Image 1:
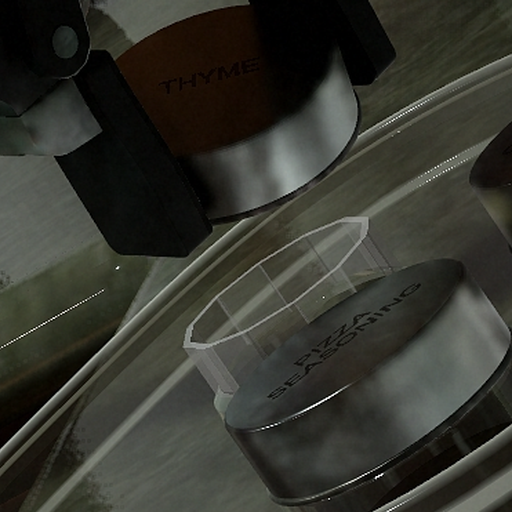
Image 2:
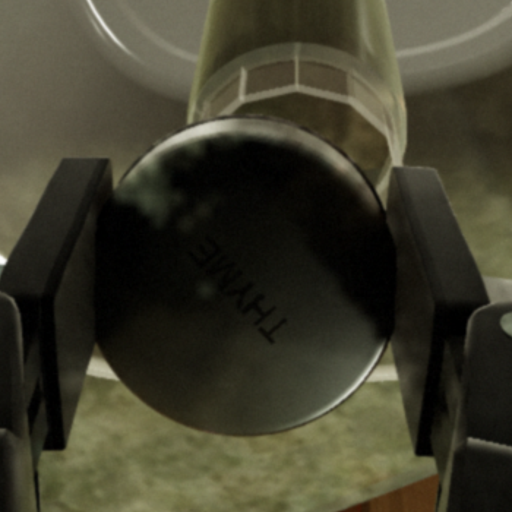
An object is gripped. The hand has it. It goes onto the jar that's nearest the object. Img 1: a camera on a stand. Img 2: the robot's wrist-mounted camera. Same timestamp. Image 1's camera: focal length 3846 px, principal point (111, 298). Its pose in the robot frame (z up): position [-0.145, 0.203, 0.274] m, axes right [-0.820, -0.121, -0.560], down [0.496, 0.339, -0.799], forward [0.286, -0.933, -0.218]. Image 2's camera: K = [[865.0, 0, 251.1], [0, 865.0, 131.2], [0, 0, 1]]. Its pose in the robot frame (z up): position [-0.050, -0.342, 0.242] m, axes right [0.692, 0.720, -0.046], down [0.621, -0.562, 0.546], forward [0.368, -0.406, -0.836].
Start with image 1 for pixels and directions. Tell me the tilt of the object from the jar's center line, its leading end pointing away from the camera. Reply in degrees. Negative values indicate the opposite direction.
22
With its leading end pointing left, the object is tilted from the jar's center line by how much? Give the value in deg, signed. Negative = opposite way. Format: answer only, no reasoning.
13
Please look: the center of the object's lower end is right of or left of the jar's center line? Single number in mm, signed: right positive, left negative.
7.0
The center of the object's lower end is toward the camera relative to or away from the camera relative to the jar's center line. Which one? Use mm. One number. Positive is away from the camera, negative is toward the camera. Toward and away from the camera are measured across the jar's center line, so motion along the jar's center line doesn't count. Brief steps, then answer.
Image 1: leading end at (233, 146), jar at (275, 281)
Image 2: leading end at (244, 259), jar at (295, 178)
Let g be the gap along the axis, d the offset away from image 1's camera, and s the offset to the right in image 1
s ≈ 7.0 mm
In image 1 it looks 22.6 mm out along the axis: 0.97 g + 0.24 d = 22.6
In image 2 it looks -7.5 mm across the axis (right is positive): -0.54 d - 0.84 s = -7.5
Solving: g = 22.6 mm, d = 3.0 mm
Final answer: 3.0
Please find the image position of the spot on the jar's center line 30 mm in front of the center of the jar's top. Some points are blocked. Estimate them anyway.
(176, 137)
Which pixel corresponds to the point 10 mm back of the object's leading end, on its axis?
(216, 98)
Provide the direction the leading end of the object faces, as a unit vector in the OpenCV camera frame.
[0.30, 0.77, 0.56]
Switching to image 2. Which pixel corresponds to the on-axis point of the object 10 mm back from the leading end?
(241, 279)
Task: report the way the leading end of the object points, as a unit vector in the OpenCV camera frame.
[0.04, -0.14, 0.99]
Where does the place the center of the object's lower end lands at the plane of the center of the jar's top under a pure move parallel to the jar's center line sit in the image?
(251, 172)
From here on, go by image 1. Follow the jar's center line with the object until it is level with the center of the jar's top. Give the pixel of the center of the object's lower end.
(307, 254)
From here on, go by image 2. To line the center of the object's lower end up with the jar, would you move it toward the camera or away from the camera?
away
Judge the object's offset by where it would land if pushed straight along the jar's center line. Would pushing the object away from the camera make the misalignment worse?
No
